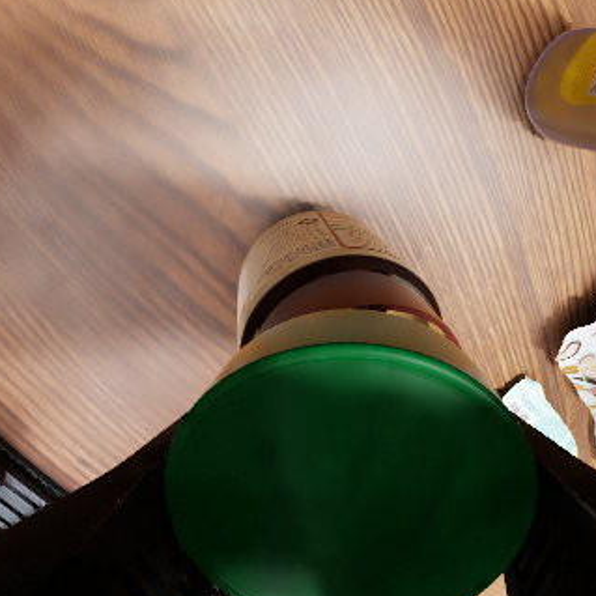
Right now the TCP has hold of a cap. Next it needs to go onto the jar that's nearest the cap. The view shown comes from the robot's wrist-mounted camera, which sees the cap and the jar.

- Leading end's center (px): (351, 461)
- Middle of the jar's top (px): (366, 402)
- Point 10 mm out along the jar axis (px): (377, 426)
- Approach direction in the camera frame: [-0.27, -0.44, 0.86]
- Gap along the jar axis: 23 mm
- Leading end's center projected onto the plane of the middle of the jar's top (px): (329, 396)
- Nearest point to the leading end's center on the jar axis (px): (394, 464)

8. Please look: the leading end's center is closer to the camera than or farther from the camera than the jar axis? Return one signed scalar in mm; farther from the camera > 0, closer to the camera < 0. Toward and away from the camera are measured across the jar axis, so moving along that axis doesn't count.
-7

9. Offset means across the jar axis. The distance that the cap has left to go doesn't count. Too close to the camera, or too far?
Too close.

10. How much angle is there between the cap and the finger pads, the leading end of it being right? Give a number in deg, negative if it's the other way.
0

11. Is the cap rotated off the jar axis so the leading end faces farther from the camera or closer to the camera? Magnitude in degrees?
20° farther

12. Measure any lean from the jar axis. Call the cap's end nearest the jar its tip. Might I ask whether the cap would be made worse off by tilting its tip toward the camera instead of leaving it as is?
No

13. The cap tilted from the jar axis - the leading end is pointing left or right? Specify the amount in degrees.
9° right

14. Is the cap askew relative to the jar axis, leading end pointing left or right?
Right
